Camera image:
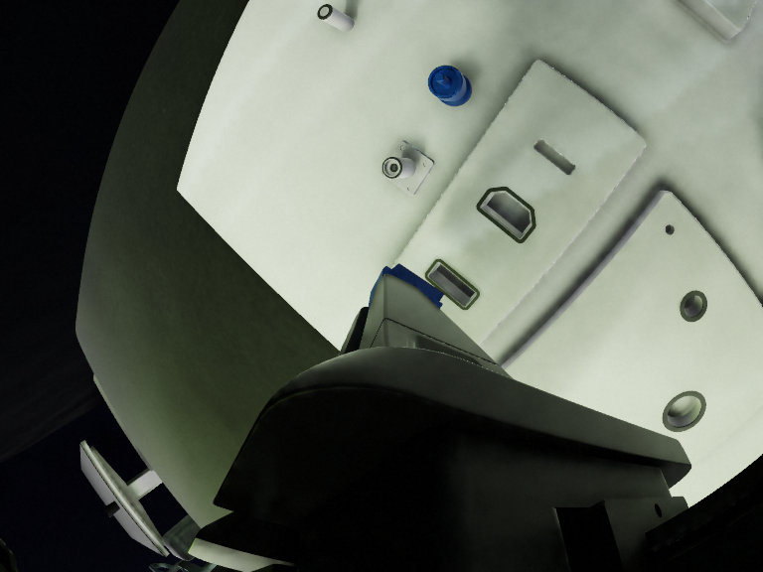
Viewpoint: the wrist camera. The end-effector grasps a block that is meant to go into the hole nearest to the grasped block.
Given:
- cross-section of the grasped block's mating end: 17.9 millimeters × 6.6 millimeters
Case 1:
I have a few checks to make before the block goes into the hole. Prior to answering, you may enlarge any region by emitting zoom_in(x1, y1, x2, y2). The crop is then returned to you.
zoom_in(380, 190, 500, 310)
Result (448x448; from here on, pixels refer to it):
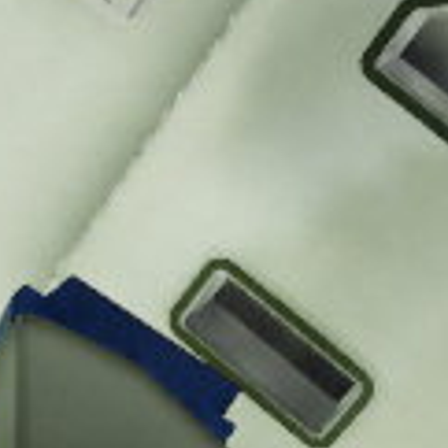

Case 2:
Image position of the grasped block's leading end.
[139, 358]

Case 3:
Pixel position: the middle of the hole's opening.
[269, 354]

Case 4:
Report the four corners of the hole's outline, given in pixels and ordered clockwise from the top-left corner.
[220, 271], [360, 387], [317, 436], [181, 322]

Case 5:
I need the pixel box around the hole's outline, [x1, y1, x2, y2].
[181, 271, 360, 436]

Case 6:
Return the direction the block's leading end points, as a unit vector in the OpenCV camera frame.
[0.40, -0.34, 0.85]

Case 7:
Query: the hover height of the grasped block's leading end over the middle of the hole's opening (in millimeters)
29

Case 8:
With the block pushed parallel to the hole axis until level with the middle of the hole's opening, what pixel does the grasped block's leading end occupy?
[232, 280]

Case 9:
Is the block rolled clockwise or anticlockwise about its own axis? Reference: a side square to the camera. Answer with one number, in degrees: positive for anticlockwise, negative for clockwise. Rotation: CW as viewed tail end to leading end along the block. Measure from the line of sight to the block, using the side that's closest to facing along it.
10

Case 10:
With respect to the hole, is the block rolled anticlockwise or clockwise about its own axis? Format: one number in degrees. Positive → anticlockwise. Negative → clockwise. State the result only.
5

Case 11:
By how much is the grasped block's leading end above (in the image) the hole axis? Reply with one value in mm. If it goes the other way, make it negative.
8

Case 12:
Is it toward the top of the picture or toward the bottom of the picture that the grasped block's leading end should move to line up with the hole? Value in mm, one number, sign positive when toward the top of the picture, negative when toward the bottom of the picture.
-8

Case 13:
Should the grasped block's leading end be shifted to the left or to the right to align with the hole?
right
